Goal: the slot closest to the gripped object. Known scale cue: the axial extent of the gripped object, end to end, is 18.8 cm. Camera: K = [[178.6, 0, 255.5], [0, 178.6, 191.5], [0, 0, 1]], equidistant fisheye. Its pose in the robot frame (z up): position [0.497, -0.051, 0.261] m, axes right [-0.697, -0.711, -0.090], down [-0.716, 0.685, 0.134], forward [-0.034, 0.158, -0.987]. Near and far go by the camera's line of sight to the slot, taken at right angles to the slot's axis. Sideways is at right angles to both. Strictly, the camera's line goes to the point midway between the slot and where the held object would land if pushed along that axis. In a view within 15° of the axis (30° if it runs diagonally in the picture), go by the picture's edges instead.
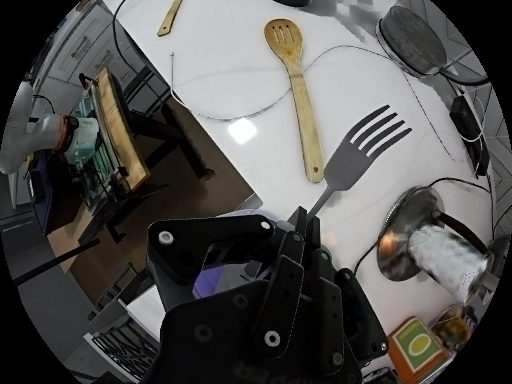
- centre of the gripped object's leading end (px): (249, 275)
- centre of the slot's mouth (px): (248, 280)
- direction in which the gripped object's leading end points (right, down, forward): [-0.46, 0.73, 0.50]
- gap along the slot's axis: 0.0034 m
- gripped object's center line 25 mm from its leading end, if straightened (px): (264, 261)
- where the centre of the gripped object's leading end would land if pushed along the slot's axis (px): (247, 277)

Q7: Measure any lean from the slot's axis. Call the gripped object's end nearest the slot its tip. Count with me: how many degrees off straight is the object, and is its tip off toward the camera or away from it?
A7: 21.9 degrees, away from the camera.

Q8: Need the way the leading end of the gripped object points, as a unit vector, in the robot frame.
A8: [-0.22, 0.91, -0.36]

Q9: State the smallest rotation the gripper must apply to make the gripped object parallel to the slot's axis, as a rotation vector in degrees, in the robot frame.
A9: [21, 3, -6]

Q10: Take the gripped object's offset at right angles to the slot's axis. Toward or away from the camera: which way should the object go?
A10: Toward the camera

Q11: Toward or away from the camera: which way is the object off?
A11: Away from the camera
